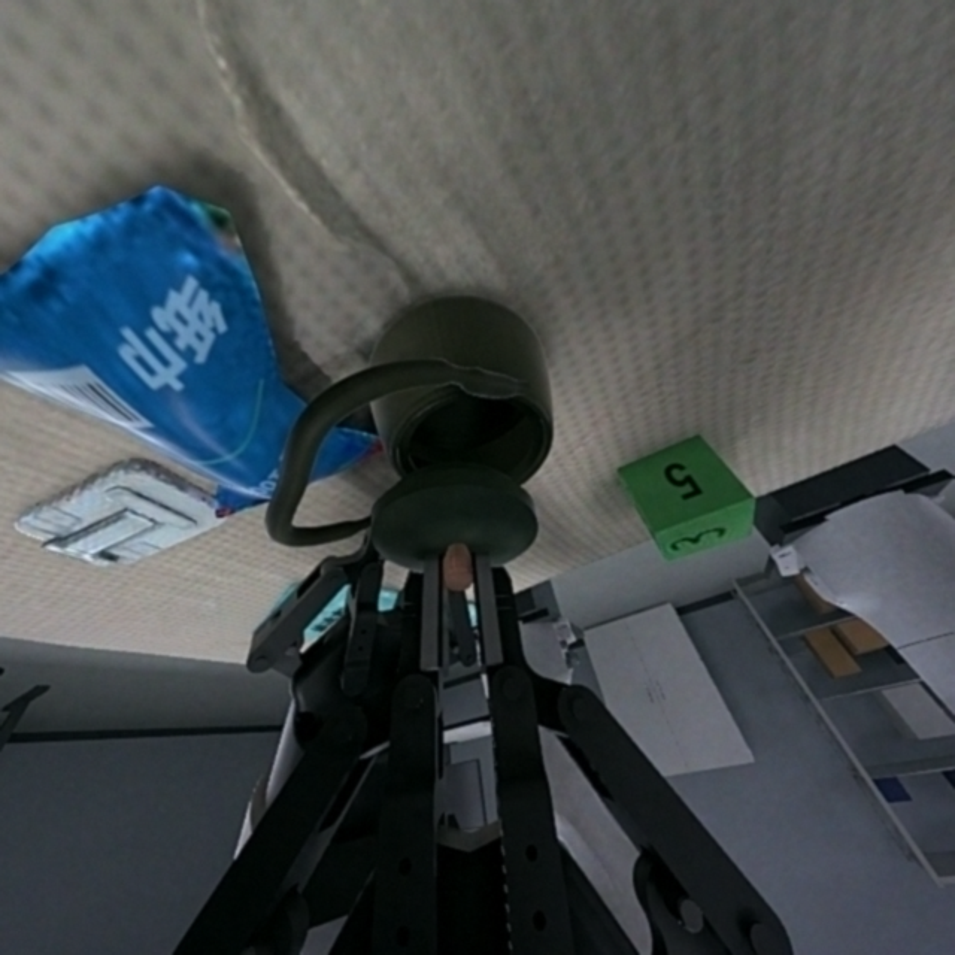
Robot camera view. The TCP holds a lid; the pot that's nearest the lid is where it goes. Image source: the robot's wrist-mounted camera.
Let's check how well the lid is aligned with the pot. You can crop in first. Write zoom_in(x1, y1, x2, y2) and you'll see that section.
zoom_in(310, 330, 640, 660)
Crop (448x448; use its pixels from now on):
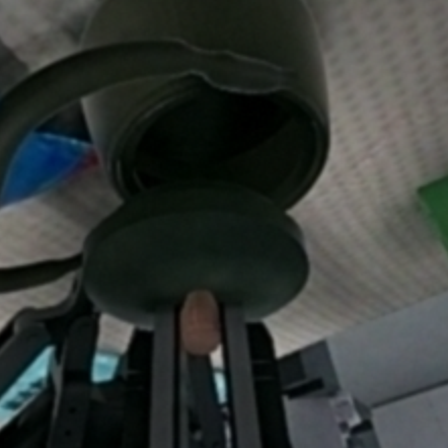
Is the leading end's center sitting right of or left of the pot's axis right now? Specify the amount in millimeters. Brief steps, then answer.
Leading end at [196, 241], pot at [222, 172]
Gap along the axis ≈ 23.6 mm
Pushed straight in, it lands at [189, 186]
Its miss has a component of 35.2 px left
Scale that way ≈ 2.91 px/mm
Offset = 35.2 / 2.91 = 12.1 mm
Answer: Left, 12.1 mm
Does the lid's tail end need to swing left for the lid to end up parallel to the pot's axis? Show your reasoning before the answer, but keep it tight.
Leading end at [196, 241]
30 mm back along its center line: [200, 331]
If it were straight, that would be at [209, 331]
The difference has a component of 8.9 px left
At about 3.71 px/mm, that's 8.9 / 3.71 = 2.4 mm
Its tail end leans asin(2.4 / 30) = 5° that way, so its leading end points right
Answer: No
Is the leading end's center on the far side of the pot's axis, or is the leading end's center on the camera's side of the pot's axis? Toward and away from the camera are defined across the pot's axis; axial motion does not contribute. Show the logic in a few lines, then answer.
Leading end at [196, 241], pot at [222, 172]
Gap along the axis ≈ 23.6 mm
Pushed straight in, it lands at [189, 186]
Its miss has a component of 8.7 px away from the camera
Scale that way ≈ 2.0 px/mm
Offset = 8.7 / 2.0 = 4.4 mm
Answer: Far side
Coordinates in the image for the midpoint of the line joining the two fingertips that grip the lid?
[202, 340]
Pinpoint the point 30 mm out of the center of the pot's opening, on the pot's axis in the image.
[237, 243]
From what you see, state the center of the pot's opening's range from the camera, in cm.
15.5 cm
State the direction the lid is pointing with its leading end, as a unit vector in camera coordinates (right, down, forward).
[-0.08, -0.75, 0.66]
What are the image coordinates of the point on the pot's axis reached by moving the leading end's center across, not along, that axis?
[233, 226]
